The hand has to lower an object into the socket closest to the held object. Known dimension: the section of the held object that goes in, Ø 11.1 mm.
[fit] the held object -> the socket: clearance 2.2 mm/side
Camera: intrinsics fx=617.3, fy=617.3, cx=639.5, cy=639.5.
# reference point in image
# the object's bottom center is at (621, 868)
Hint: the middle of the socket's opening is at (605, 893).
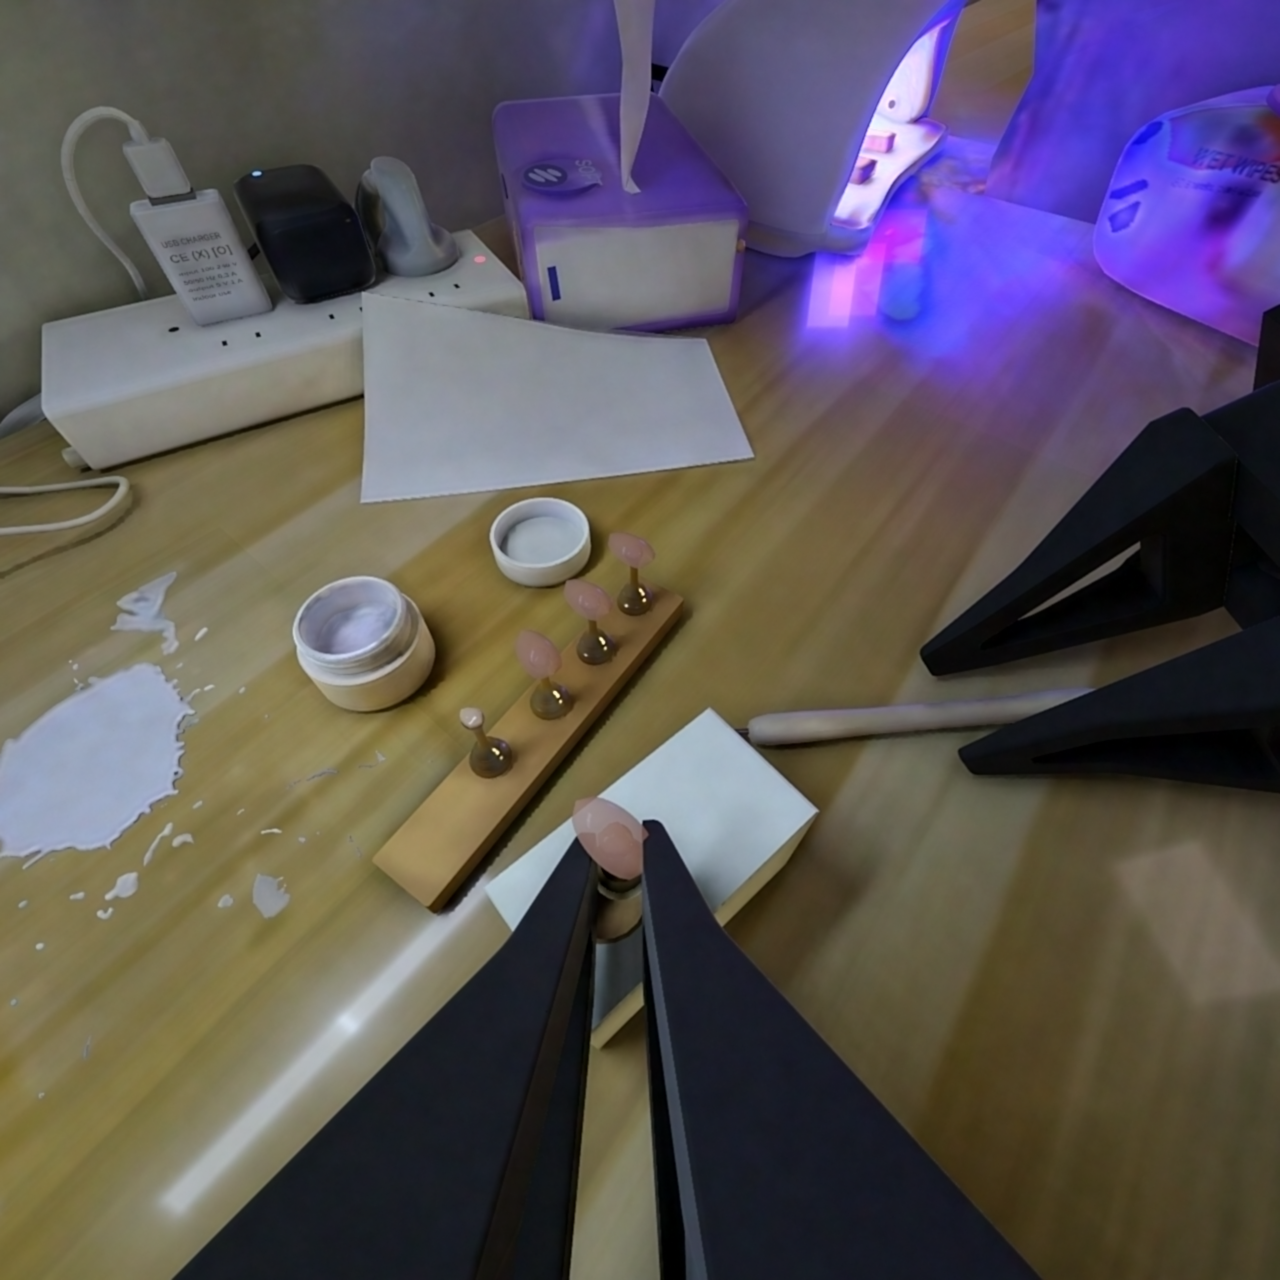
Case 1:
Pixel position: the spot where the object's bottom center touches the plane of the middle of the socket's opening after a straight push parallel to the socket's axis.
(621, 872)
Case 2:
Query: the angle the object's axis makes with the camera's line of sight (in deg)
10
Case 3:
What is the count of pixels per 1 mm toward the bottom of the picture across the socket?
5.6
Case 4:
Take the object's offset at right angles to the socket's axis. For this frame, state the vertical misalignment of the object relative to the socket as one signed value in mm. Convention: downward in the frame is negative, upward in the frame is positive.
+3.7 mm
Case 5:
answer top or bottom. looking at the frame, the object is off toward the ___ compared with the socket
top
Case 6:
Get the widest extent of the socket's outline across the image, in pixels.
88
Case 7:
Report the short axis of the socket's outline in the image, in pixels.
83
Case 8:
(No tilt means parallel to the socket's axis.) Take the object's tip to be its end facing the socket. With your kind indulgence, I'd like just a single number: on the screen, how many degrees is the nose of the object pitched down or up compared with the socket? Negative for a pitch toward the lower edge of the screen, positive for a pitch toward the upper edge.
+5°
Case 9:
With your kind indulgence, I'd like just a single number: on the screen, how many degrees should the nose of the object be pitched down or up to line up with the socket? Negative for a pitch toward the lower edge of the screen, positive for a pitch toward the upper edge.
-5°
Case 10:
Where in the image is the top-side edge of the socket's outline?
(606, 850)
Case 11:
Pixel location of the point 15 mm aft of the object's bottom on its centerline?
(618, 851)
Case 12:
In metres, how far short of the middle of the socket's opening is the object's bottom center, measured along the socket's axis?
Hard to tell when looking along the axis: probably 0.0000 to 0.0140 m. A side view would help.
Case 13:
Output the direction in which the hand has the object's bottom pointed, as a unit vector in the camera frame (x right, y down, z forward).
[0.01, 0.51, 0.86]
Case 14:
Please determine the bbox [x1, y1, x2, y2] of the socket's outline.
[563, 851, 646, 938]
